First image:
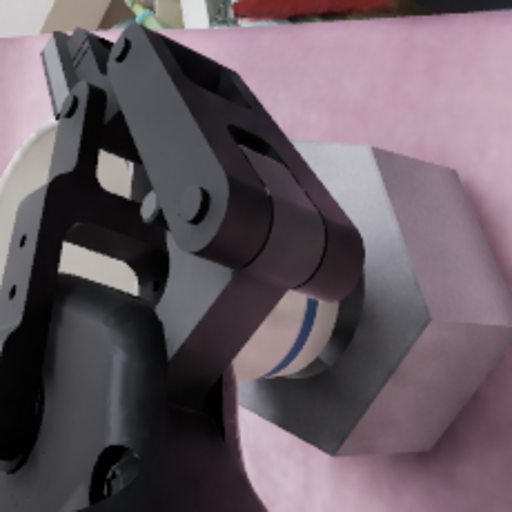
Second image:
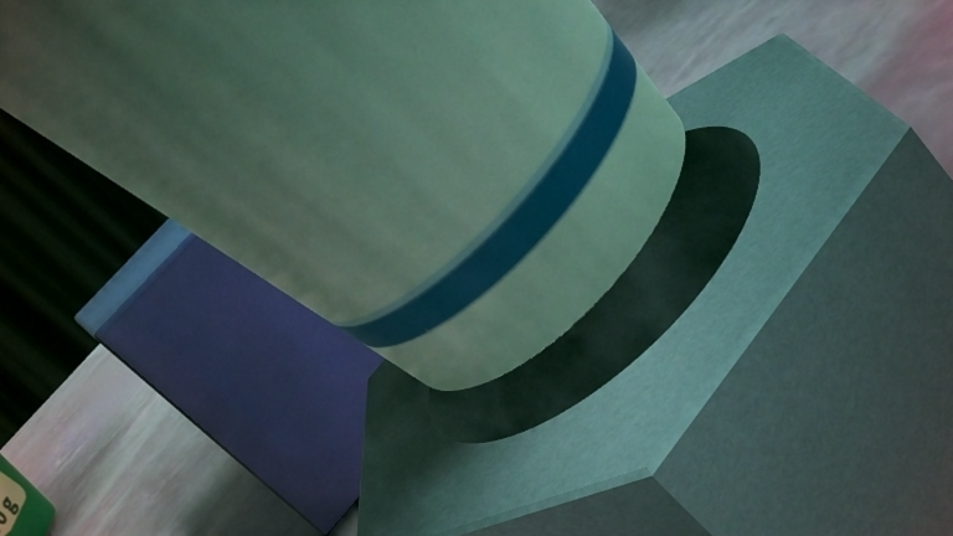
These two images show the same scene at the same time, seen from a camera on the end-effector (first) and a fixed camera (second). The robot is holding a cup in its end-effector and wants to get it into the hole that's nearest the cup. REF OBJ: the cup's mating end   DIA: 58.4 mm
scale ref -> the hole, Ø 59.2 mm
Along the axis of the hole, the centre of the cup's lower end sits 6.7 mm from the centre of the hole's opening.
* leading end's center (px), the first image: (269, 284)
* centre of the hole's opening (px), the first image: (286, 275)
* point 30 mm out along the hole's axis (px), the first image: (216, 266)
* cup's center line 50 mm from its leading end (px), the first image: (150, 268)
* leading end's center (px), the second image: (541, 242)
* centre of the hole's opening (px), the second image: (583, 276)
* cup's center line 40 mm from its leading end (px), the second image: (332, 48)
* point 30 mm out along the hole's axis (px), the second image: (438, 124)
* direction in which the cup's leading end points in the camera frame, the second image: [0.70, 0.62, 0.36]
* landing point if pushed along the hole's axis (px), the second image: (572, 274)
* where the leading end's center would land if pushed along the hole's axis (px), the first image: (284, 286)
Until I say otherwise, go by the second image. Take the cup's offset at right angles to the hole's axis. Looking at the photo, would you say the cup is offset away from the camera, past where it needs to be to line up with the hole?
Yes
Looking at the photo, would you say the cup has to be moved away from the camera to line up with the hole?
No
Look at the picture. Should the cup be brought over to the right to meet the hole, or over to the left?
right
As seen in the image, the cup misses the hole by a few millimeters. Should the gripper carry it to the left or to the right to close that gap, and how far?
To the right, 1 mm
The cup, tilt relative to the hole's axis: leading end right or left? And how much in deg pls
right, 3°
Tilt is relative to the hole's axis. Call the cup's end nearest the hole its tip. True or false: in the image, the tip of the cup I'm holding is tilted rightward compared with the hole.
True
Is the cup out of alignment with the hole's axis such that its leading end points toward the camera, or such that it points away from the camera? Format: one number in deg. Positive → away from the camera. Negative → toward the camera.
3
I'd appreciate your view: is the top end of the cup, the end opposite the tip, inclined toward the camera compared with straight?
Yes
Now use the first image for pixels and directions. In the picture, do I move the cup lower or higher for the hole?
Move it higher in the picture.
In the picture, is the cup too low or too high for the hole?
It's too low in the picture.
